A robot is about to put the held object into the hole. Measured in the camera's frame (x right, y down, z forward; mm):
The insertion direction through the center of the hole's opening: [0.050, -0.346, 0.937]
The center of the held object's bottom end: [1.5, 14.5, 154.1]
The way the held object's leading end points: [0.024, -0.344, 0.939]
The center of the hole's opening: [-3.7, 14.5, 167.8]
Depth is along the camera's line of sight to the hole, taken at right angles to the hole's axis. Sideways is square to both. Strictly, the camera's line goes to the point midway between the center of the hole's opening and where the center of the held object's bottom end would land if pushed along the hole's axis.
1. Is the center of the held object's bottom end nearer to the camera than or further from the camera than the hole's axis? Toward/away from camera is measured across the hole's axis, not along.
nearer
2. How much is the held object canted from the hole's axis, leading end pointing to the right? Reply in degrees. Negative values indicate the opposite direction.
-1
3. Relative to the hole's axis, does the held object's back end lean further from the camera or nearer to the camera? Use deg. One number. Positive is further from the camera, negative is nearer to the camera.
0
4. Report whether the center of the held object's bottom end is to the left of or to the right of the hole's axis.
right
